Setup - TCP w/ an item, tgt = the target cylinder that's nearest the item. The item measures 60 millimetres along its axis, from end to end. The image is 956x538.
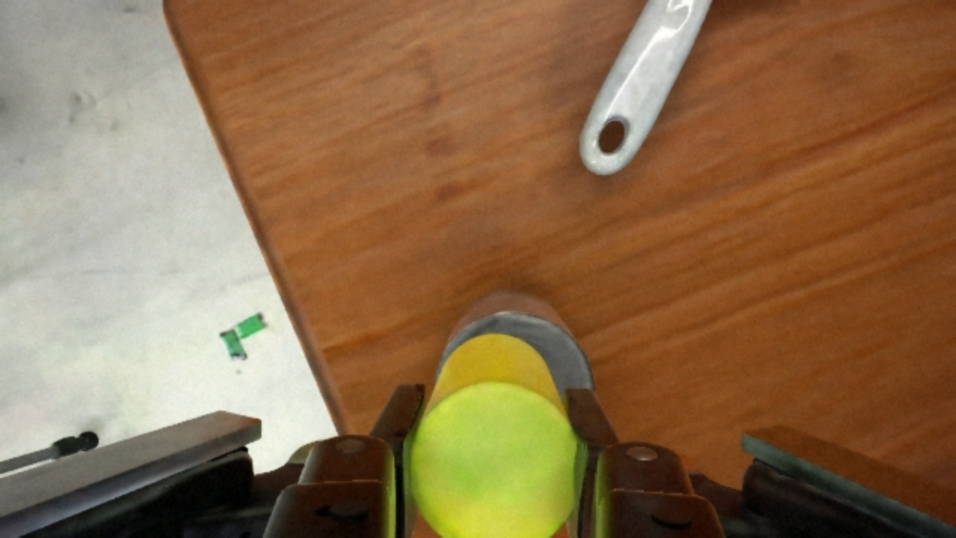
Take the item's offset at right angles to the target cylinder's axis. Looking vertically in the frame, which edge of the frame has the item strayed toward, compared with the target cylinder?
The top edge
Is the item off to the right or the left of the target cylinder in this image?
The left
